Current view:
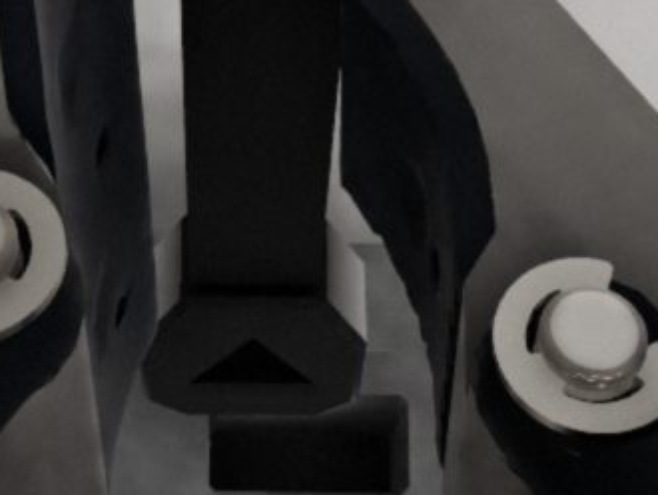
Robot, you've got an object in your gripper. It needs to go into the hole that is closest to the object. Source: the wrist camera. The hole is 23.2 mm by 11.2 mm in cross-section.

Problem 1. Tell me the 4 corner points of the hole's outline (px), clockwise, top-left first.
(209, 391), (408, 394), (409, 494), (207, 491)
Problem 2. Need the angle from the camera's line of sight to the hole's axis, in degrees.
10
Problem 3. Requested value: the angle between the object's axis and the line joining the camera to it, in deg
23
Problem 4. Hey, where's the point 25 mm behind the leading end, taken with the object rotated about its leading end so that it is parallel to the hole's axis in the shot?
(255, 315)
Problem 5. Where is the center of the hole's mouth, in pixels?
(308, 442)
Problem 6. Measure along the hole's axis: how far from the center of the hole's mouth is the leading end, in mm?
Can't tell exactly when looking along the axis: probably 12 to 35 mm. A look from the side would settle it.
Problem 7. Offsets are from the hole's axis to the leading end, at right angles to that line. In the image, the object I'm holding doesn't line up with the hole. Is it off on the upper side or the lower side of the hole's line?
upper
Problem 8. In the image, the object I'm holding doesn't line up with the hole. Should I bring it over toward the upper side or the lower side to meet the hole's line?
lower
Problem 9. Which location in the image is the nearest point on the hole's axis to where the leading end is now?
(318, 404)
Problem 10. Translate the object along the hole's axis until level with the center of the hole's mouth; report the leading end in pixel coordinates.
(247, 412)
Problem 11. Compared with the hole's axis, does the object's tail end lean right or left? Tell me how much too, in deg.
0 deg
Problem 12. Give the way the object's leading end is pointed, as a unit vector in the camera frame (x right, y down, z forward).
[-0.03, 0.60, 0.80]
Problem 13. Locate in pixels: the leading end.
(250, 371)
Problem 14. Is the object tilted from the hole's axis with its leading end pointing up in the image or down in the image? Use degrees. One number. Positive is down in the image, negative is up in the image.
11
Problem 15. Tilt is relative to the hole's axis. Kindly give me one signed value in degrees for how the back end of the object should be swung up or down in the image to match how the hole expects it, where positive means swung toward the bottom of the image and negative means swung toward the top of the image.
+11°
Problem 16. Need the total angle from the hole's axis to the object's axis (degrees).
11
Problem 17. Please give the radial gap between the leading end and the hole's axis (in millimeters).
7.9
